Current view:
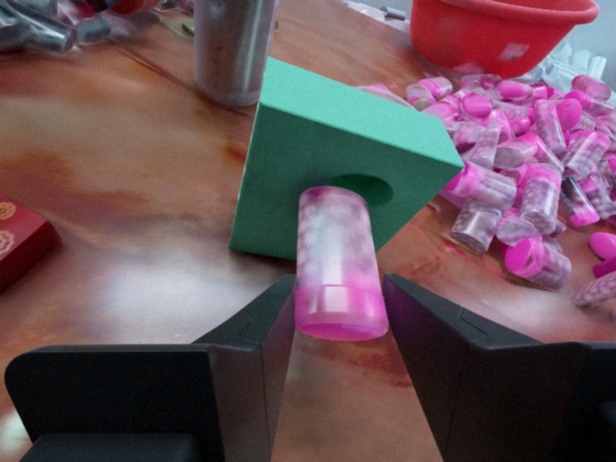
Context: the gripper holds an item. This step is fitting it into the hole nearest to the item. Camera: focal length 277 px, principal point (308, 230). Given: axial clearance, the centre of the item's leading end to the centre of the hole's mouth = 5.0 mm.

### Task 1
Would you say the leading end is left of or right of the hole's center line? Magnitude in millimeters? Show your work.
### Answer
Leading end at (335, 200), hole at (361, 190)
Gap along the axis ≈ 5.0 mm
Pushed straight in, it lands at (334, 192)
Its miss has a component of 26.9 px left
Scale that way ≈ 2.0 px/mm
Offset = 26.9 / 2.0 = 13.4 mm
Answer: Left, 13.4 mm
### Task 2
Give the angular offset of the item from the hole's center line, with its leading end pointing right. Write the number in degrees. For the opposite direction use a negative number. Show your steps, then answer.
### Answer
Leading end at (335, 200)
50 mm back along its center line: (341, 296)
If it were straight, that would be at (343, 294)
The difference has a component of 2.6 px left
At about 2.55 px/mm, that's 2.6 / 2.55 = 1.0 mm
Its rear end leans asin(1.0 / 50) = 1° that way, so its leading end points right
Answer: +1
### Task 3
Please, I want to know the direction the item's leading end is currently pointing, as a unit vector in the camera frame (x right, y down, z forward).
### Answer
[0.01, -0.82, 0.57]
